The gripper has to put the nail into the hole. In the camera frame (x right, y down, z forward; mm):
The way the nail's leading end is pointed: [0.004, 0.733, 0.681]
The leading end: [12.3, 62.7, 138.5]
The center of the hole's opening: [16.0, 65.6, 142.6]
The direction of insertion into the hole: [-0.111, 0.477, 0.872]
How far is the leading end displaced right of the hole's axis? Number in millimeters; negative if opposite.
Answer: -4.3
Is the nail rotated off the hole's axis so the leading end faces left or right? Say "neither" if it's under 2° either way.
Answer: right
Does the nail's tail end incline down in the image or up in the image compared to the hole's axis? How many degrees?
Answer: up, 18°
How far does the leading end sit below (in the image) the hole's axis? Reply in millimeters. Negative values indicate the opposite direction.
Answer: -0.5
